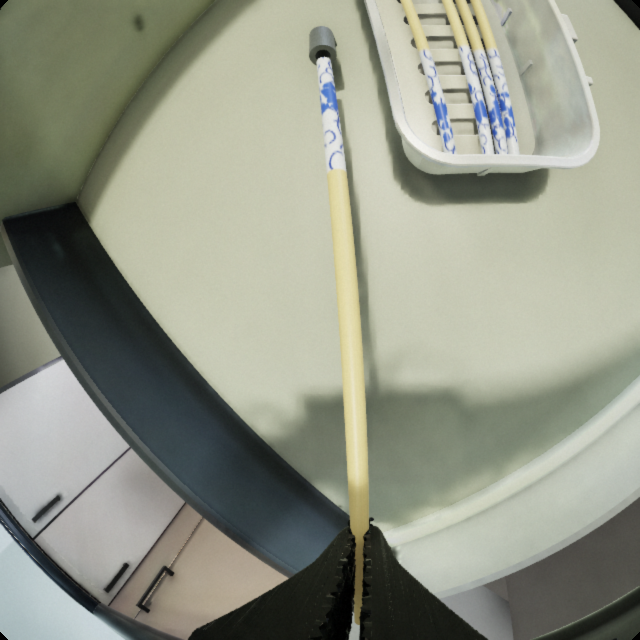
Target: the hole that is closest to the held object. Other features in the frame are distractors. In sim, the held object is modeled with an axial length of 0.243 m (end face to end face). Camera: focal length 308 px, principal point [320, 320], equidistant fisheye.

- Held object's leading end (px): [323, 61]
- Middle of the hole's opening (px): [322, 55]
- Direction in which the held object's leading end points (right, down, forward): [-0.06, -0.99, 0.15]
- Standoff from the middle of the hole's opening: 8.6 mm
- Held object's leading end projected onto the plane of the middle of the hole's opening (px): [323, 55]
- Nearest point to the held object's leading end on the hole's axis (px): [323, 62]
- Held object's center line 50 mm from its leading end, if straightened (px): [327, 112]
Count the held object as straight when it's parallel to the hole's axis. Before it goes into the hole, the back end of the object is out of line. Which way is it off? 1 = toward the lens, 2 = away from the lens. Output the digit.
2
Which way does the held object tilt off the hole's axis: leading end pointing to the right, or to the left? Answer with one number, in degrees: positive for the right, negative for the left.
-1
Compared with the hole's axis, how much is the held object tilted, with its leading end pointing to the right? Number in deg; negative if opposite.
-1
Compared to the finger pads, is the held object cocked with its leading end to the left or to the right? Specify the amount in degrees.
Left, 1°
